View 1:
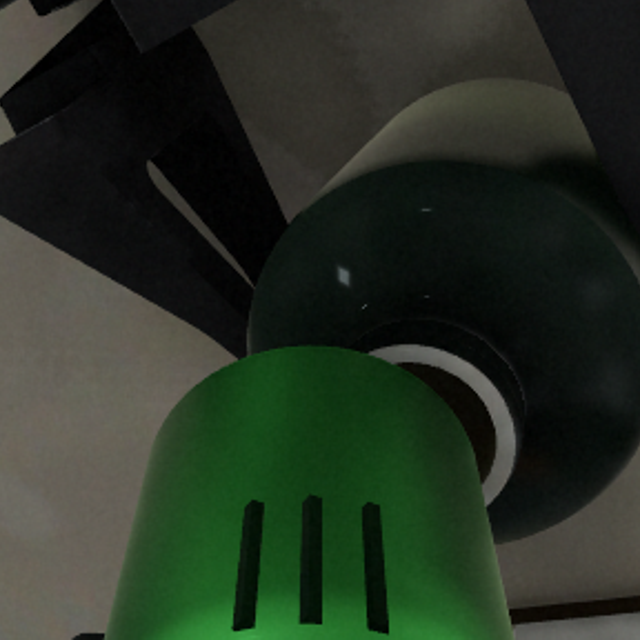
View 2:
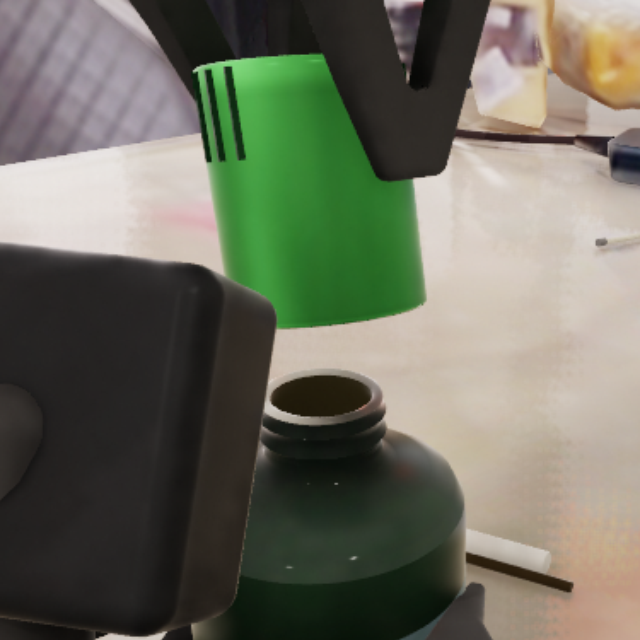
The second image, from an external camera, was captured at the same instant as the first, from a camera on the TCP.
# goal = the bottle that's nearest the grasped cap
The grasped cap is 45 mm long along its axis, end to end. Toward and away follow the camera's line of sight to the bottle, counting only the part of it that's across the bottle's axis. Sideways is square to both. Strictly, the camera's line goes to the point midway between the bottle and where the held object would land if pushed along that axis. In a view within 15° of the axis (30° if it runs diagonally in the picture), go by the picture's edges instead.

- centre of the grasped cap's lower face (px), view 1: (312, 492)
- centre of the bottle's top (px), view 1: (413, 441)
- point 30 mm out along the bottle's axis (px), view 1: (363, 568)
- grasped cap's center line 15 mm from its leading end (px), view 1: (310, 577)
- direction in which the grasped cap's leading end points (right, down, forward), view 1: [0.00, -0.40, 0.91]
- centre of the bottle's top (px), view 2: (321, 392)
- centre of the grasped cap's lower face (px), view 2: (331, 311)
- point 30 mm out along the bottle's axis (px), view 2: (314, 253)
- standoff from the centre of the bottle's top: 21.1 mm
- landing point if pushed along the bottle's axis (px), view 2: (335, 408)
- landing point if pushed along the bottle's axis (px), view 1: (353, 413)

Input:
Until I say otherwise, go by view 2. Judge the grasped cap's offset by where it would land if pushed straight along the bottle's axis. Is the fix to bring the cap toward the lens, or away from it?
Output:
Away from the lens, 7.8 mm.

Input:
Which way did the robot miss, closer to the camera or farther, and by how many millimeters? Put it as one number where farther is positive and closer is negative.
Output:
-7.8 mm

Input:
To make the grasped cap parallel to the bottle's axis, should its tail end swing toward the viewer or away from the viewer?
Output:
toward

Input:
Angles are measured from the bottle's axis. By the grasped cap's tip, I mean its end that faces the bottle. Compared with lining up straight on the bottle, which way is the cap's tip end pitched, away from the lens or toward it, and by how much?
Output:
Toward the lens, 14°

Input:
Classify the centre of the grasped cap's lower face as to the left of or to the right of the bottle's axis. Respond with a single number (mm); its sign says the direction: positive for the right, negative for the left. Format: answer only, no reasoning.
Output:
+2.7

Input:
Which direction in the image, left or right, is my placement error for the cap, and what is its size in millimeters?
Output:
Right, 2.7 mm

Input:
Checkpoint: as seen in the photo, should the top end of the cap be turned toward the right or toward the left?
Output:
right

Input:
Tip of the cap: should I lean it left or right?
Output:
Left.

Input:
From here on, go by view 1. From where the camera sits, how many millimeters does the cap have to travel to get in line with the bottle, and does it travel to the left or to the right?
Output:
8.2 mm, to the right

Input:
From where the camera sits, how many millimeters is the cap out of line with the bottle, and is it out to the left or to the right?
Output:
8.2 mm, to the left
